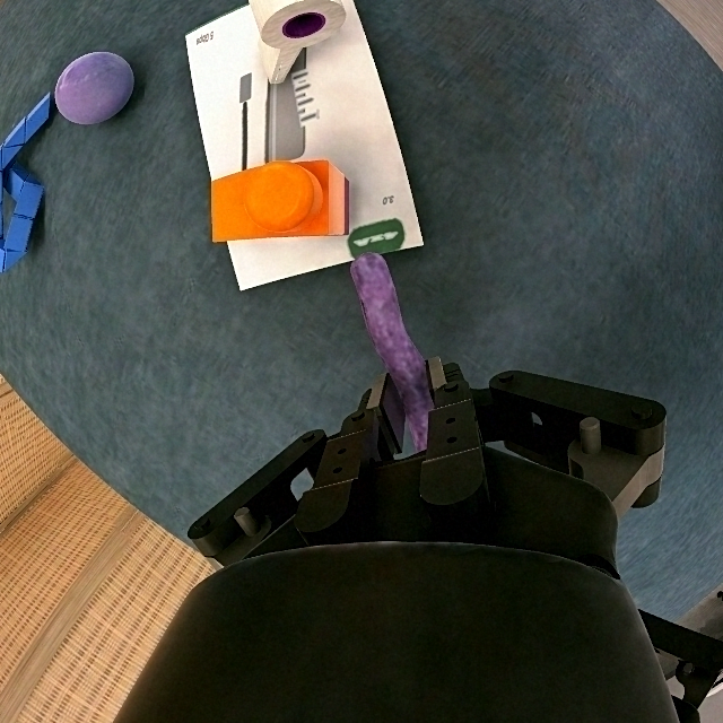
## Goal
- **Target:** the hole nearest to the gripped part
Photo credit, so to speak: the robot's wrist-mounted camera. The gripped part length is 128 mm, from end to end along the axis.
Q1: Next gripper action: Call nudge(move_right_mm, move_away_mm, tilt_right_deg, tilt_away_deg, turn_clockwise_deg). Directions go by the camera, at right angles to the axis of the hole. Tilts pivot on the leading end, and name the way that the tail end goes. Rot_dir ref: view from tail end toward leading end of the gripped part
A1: nudge(7.6, 5.0, 0, -1, 0)
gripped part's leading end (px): (364, 253)
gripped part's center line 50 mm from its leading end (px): (399, 365)
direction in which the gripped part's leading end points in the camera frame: [-0.30, -0.90, -0.31]
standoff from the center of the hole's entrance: 114.9 mm
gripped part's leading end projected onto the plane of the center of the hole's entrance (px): (285, 25)
